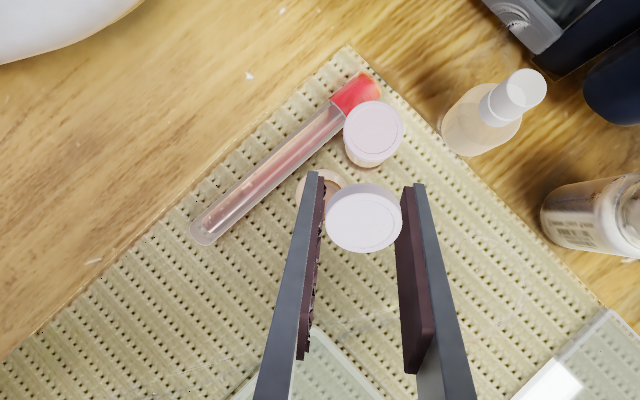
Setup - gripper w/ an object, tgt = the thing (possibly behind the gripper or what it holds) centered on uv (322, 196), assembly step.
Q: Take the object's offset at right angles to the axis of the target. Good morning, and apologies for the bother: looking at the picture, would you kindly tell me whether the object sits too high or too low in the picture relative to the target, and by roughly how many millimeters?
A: Too low, by 7.9 mm
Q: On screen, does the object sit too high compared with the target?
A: No
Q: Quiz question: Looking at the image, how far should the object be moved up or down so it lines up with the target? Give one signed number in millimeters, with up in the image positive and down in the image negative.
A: +7.9 mm
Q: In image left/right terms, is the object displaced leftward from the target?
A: No
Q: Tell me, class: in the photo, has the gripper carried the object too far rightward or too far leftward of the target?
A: It has carried it too far rightward.
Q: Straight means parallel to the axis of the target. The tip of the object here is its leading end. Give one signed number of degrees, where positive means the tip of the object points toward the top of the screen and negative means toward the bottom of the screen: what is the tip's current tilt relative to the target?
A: 39.5
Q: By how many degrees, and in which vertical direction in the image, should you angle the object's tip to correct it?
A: 39.5° down
